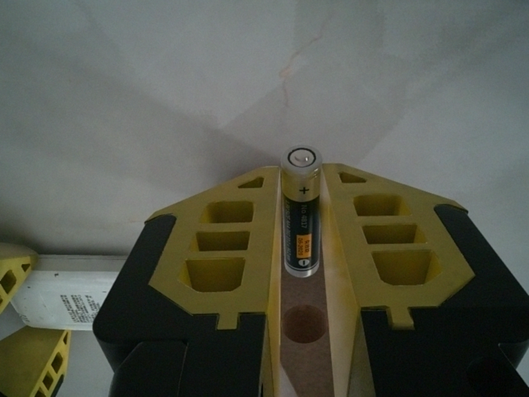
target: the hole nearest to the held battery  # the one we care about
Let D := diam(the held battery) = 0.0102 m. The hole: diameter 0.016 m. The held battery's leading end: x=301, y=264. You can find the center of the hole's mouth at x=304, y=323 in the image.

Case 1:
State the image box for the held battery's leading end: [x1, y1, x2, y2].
[284, 251, 318, 278]
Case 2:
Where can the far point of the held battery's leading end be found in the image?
x=301, y=251
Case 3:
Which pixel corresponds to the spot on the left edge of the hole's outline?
x=280, y=324
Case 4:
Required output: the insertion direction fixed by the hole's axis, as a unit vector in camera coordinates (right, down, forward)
[0.08, 0.74, 0.67]
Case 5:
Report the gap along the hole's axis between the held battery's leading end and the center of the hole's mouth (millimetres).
34.1 mm
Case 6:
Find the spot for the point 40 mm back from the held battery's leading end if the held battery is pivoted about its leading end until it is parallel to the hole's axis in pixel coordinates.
x=296, y=159
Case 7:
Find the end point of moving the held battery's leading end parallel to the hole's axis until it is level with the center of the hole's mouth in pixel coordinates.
x=305, y=331
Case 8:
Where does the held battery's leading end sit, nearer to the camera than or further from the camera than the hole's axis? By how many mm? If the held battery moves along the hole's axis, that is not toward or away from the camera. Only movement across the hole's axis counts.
nearer, 3.2 mm
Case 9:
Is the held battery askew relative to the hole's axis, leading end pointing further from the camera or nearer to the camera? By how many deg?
further, 4.7°
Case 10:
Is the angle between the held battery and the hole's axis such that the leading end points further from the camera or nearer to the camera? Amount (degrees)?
further, 4.7°
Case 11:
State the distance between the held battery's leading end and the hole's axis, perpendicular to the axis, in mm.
3.2 mm
